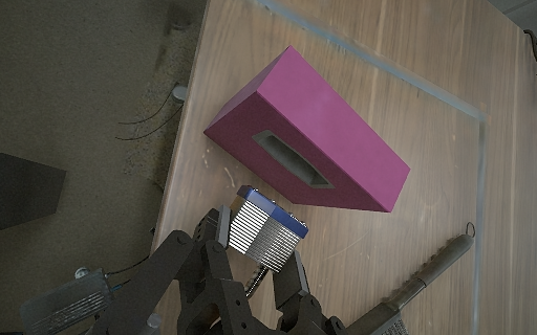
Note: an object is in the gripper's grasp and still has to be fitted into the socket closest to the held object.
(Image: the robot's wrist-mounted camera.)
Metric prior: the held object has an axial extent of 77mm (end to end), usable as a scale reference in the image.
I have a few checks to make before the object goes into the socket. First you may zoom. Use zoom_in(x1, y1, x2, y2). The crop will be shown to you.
zoom_in(230, 90, 450, 310)
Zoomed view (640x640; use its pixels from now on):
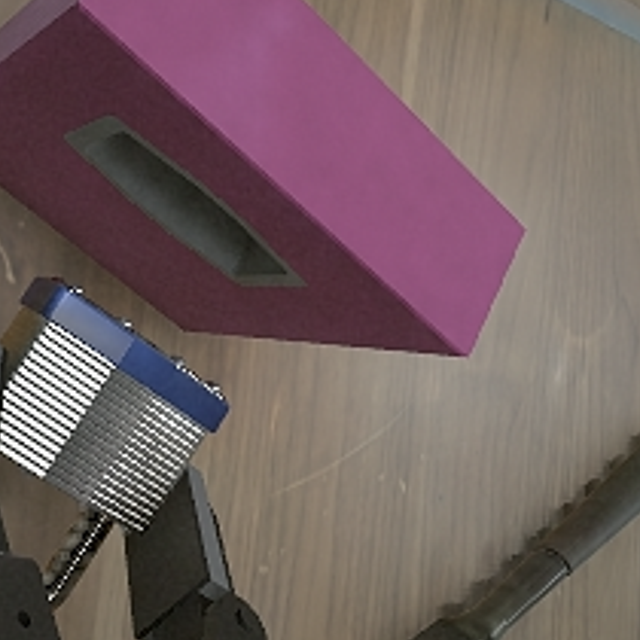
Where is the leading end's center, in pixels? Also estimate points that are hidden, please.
(139, 331)
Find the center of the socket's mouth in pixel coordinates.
(184, 210)
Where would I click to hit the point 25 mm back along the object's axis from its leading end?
(79, 422)
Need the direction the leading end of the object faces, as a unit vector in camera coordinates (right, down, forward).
[0.55, -0.82, 0.16]
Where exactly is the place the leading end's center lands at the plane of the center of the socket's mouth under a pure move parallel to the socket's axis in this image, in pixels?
(204, 223)
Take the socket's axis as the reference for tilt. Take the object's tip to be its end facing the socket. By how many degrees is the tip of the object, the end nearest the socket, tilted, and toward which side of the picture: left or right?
2° to the right
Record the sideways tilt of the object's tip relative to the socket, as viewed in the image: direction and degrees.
Right, 2°
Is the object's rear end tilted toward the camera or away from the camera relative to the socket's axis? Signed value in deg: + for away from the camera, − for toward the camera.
9
